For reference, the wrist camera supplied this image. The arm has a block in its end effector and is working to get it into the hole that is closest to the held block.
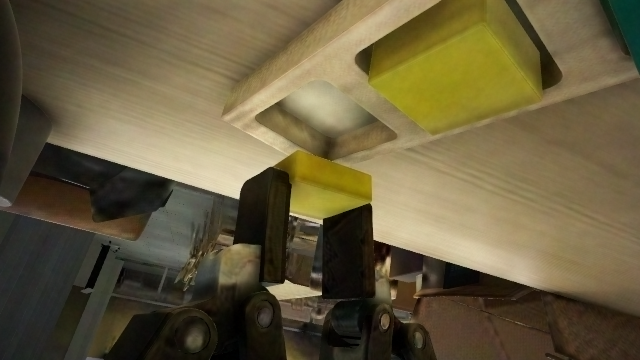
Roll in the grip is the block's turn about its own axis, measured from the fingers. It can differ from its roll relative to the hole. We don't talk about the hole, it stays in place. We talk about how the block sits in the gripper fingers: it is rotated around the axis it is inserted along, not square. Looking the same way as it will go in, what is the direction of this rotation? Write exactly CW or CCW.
CCW
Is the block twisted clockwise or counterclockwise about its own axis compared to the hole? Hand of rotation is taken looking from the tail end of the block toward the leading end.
Counterclockwise
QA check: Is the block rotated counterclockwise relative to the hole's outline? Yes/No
Yes
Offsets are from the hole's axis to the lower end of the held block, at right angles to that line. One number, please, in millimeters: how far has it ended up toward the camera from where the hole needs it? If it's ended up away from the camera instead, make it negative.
-11.8 mm
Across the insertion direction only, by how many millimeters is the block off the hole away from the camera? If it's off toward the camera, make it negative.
+11.8 mm
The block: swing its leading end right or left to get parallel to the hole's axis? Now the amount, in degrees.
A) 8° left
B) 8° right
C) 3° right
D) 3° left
B
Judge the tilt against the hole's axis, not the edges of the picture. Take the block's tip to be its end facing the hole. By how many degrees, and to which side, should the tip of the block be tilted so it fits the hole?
8° to the right
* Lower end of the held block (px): x=311, y=175
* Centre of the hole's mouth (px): x=324, y=127
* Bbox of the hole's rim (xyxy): [250, 75, 402, 162]
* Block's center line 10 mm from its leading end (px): x=310, y=201
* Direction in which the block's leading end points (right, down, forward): [0.04, -0.92, 0.38]
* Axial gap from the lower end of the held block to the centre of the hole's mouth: 14.5 mm
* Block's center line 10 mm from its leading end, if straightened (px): x=306, y=200
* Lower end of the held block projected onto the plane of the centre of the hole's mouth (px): x=318, y=142
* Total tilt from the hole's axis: 8°
